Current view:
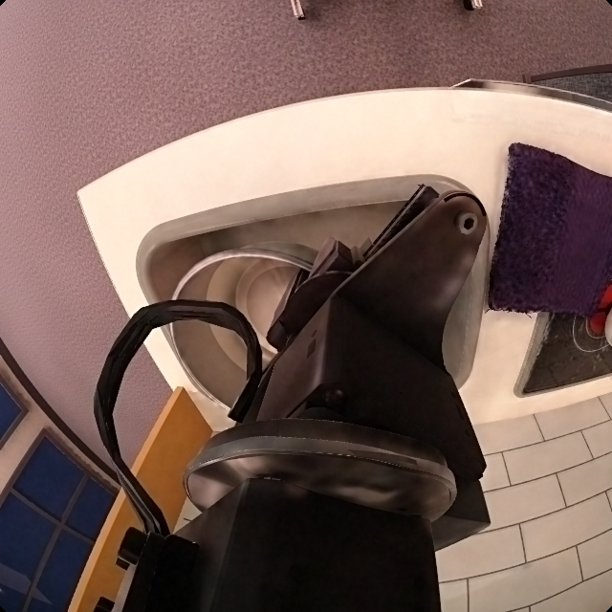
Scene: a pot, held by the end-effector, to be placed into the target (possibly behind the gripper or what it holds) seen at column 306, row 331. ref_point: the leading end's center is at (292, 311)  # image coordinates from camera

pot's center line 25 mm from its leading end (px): (280, 334)
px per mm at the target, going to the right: 1.5
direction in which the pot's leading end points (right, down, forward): [0.22, -0.49, 0.84]
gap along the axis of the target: 4.3 mm
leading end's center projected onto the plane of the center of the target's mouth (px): (293, 308)
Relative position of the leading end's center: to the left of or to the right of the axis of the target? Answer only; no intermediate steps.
left
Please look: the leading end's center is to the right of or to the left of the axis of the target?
left
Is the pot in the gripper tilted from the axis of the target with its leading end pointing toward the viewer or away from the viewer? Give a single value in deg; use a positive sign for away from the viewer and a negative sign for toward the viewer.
1
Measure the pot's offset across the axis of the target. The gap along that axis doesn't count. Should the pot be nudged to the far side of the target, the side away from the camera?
Yes
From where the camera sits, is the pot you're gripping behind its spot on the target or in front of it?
In front
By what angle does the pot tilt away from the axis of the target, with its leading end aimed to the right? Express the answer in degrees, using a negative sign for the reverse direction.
5
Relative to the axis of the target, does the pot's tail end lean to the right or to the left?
left
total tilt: 5°
